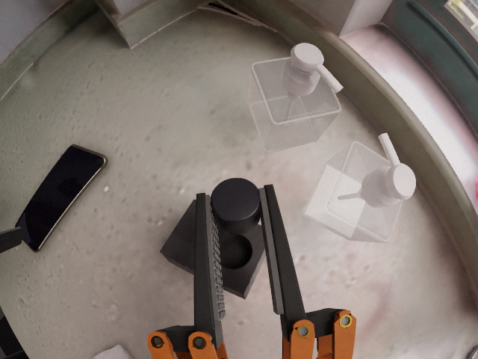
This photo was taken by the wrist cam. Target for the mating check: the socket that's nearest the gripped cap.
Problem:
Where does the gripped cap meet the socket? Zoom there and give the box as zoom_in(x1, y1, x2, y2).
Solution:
zoom_in(180, 180, 290, 290)
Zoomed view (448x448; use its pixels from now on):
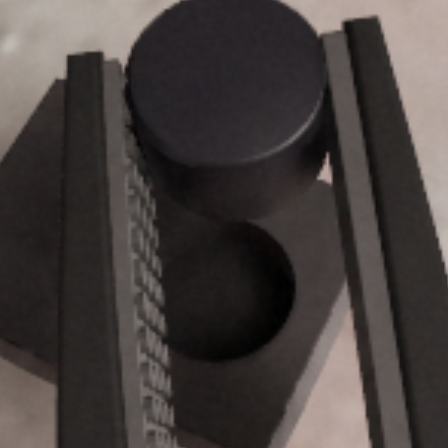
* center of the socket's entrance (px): [216, 286]
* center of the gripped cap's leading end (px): [236, 136]
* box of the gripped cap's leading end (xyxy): [145, 56, 329, 222]
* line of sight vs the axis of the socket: 21.5°
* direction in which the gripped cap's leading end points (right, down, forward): [0.06, 0.56, 0.83]
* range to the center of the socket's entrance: 16.4 cm
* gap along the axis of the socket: 36 mm
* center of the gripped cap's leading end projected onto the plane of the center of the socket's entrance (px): [251, 238]
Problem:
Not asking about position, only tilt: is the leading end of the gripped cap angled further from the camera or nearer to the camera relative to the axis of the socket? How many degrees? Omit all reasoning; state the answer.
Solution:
further, 4.2°
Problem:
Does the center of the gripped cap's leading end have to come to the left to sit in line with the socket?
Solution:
yes
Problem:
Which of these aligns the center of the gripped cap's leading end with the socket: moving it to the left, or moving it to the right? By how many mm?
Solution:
left, 8 mm
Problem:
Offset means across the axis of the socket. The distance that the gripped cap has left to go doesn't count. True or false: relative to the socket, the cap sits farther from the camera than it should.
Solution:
True
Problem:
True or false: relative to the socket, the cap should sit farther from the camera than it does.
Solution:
False
